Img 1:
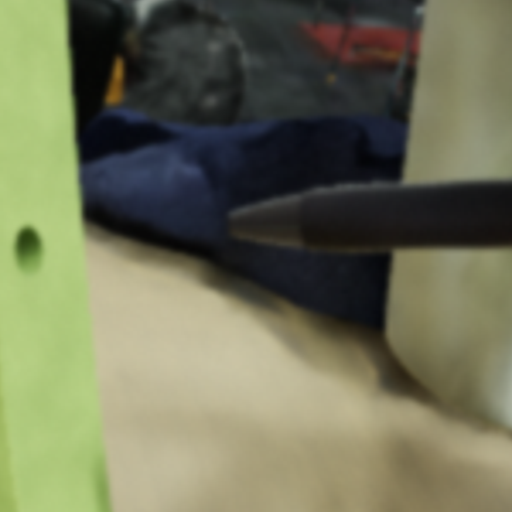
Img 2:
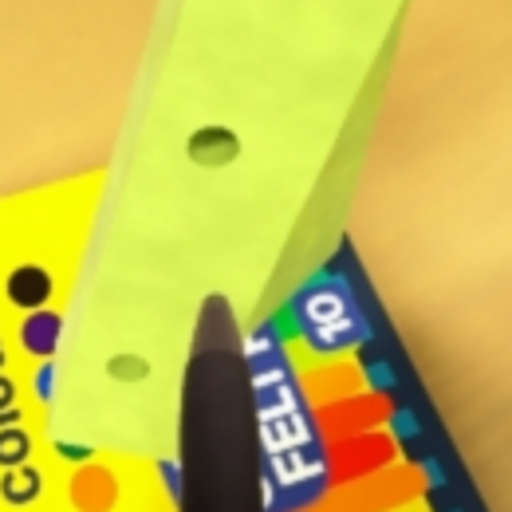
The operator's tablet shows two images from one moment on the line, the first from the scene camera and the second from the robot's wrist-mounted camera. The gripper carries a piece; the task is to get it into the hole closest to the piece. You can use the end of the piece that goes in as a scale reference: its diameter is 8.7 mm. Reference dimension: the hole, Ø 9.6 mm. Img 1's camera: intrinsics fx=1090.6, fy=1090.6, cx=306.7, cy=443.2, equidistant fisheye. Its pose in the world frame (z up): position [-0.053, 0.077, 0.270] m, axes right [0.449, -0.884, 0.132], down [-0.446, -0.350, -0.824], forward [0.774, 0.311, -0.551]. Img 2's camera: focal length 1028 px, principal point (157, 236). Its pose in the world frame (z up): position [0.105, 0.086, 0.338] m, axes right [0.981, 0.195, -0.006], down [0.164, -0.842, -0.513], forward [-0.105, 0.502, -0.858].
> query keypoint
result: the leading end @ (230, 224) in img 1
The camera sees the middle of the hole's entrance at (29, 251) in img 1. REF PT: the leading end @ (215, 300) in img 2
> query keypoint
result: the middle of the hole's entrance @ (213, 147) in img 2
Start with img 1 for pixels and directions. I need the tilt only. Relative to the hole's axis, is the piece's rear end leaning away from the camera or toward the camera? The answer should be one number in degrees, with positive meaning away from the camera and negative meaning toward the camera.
-0.3
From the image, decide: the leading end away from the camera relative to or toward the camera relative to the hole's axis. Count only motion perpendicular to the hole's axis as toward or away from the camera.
Toward
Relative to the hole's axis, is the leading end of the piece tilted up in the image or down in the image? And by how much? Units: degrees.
0.0°
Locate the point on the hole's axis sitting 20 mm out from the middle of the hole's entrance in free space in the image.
(122, 245)
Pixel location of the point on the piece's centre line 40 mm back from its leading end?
(463, 214)
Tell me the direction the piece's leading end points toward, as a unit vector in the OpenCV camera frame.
[-0.95, -0.02, 0.32]
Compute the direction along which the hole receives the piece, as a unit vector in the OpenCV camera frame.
[-0.95, -0.02, 0.32]
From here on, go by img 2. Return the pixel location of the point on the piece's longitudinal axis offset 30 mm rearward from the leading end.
(219, 467)
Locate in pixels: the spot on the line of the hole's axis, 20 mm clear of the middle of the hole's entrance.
(215, 220)
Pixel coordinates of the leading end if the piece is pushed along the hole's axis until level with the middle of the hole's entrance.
(210, 134)
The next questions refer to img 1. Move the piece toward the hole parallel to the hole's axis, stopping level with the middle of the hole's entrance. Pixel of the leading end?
(24, 238)
